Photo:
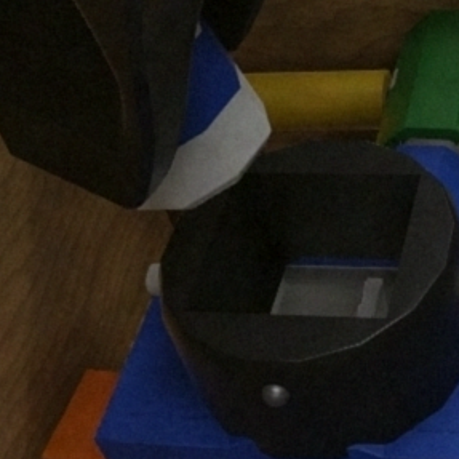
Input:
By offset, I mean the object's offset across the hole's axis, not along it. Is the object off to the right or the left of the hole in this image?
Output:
The left
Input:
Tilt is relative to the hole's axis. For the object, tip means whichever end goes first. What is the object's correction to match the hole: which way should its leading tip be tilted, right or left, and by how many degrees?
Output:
Left, 15 degrees
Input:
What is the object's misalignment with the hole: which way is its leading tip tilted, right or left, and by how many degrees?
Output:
Right, 15 degrees
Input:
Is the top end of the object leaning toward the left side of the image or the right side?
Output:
Left side
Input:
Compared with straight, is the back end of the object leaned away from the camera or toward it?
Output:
Away from the camera
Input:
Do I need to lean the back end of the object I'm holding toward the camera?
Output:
Yes.
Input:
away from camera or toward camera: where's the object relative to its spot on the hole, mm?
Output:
away from camera, 9.6 mm
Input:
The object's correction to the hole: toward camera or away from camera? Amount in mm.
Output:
Toward camera, 9.6 mm.
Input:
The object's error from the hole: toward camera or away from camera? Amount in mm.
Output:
Away from camera, 9.6 mm.
